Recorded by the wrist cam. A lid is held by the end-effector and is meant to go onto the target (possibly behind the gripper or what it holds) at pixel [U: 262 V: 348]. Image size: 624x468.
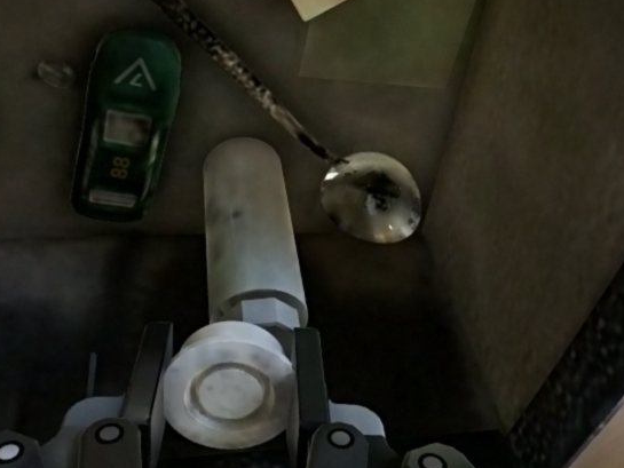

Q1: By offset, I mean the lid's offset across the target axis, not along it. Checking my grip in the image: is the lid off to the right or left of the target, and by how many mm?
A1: Left, 8 mm
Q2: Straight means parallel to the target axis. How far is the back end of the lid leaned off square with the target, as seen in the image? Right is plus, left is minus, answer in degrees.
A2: -4.7°
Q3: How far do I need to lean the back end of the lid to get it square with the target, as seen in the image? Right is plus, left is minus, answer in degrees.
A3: 4.7°
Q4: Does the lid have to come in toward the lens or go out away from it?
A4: out
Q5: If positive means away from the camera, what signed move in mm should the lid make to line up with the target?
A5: +3 mm
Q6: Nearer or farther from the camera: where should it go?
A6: farther
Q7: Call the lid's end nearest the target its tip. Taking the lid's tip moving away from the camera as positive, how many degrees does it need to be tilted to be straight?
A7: -13.6°
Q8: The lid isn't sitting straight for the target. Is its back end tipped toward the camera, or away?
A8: Toward
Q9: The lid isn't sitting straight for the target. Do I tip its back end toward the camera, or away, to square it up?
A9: Away
